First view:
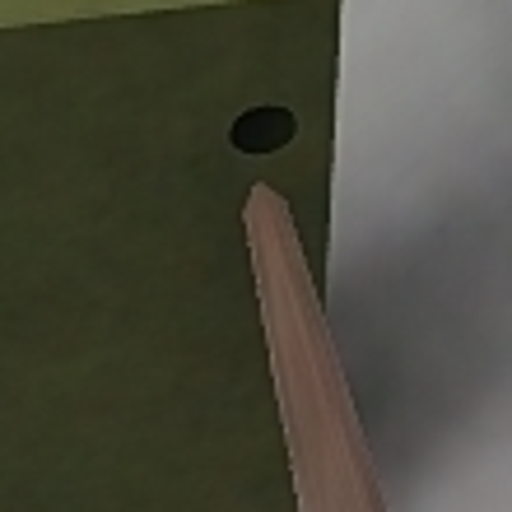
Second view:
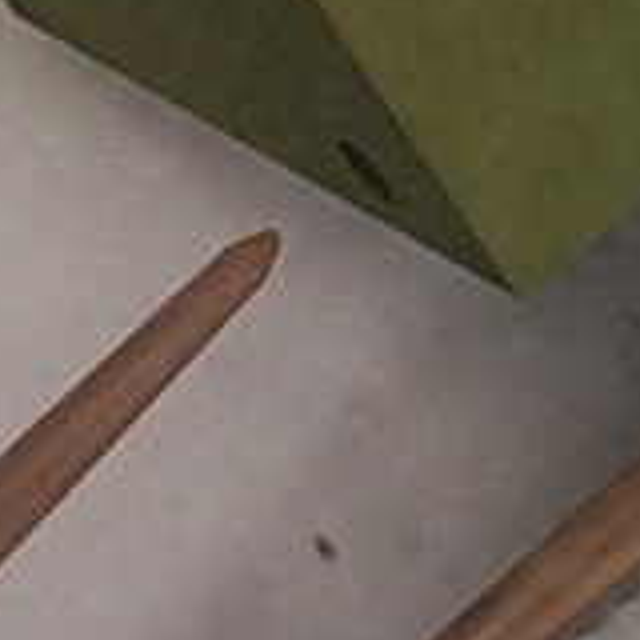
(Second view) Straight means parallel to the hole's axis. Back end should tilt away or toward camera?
away
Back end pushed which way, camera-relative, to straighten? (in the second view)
Away from the camera.
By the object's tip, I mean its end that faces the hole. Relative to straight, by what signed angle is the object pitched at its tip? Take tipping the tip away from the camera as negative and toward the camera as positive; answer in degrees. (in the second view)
-11.7°
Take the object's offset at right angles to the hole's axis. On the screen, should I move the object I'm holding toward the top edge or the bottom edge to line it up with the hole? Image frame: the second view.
bottom
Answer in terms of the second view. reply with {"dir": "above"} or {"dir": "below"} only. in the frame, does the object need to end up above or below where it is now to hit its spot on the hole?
{"dir": "below"}
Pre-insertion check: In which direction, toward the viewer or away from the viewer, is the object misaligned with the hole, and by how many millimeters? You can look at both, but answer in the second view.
Toward the viewer, 2 mm
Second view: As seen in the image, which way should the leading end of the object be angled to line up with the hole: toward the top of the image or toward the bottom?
bottom
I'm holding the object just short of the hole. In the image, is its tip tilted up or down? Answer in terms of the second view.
Up
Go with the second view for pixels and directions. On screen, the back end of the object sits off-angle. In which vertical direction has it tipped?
Down
